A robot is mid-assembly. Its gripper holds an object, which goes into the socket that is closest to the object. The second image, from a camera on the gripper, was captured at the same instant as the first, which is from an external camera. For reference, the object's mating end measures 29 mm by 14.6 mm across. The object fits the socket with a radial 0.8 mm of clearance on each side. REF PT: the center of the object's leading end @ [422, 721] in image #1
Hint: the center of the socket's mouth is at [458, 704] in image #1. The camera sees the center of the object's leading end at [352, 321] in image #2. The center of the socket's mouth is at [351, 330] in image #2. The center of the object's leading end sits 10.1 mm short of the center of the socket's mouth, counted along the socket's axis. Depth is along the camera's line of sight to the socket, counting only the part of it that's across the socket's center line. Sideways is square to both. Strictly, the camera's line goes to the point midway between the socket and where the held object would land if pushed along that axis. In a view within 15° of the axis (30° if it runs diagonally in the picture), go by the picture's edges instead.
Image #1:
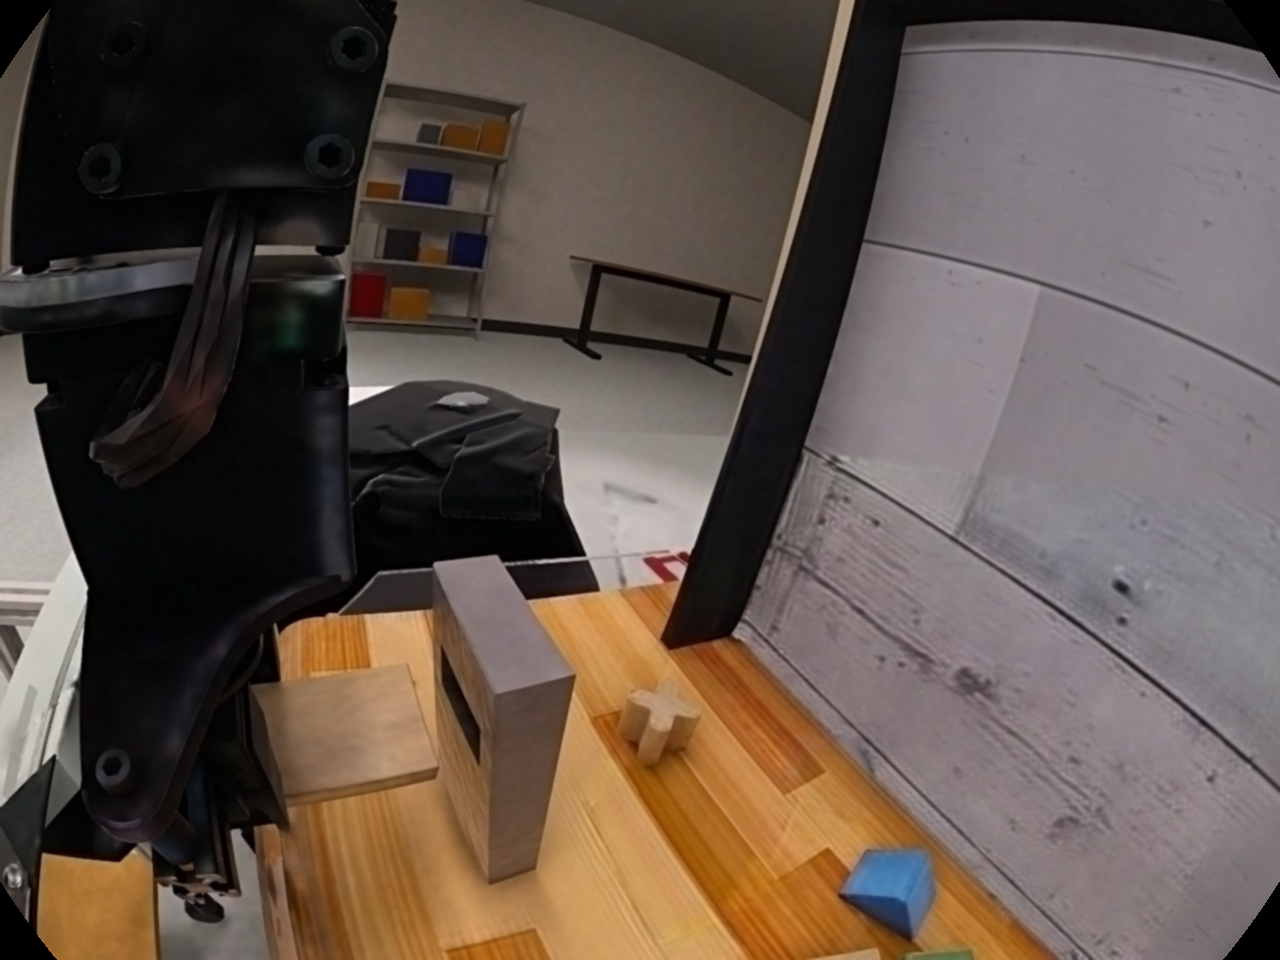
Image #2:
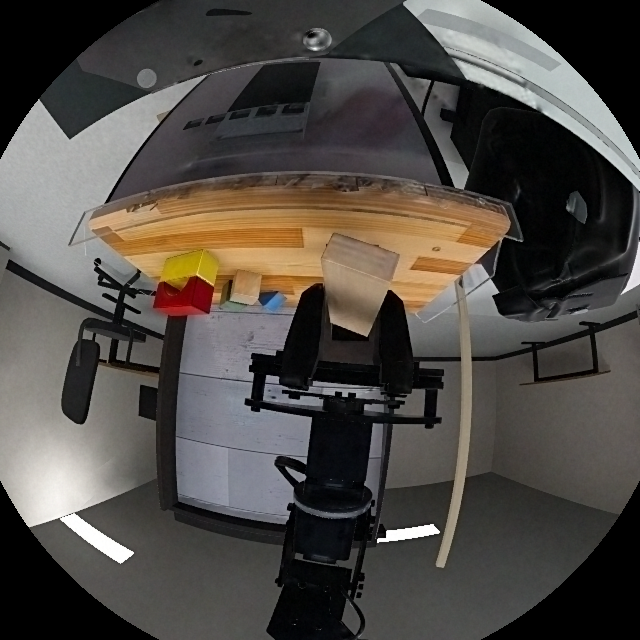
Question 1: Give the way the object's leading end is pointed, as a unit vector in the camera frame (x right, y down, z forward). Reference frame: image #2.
[0.09, 0.27, 0.96]
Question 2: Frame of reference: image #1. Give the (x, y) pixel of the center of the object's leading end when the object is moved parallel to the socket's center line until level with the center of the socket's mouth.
[458, 713]
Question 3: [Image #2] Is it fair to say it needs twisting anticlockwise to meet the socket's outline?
Yes
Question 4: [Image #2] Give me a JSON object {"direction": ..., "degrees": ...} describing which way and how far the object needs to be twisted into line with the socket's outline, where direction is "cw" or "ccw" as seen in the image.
{"direction": "ccw", "degrees": 21}
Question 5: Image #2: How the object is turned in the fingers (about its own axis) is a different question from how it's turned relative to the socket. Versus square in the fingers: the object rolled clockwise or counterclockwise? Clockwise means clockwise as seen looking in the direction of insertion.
Clockwise
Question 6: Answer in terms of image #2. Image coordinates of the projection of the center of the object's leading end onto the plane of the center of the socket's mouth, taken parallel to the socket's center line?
[351, 324]
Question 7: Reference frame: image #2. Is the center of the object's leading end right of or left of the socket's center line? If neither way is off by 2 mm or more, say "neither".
neither
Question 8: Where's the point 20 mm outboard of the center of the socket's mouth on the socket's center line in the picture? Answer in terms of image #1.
[384, 719]
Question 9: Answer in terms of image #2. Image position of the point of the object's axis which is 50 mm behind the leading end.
[355, 296]
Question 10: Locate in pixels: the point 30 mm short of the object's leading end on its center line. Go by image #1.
[311, 740]
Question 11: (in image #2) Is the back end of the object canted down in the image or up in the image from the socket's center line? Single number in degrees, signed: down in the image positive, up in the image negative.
0
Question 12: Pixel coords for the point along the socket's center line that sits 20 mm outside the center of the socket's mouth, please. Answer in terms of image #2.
[351, 323]
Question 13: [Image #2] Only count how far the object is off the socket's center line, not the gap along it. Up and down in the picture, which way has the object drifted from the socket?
Up
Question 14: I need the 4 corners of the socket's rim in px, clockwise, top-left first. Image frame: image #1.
[441, 643], [480, 729], [479, 767], [441, 683]
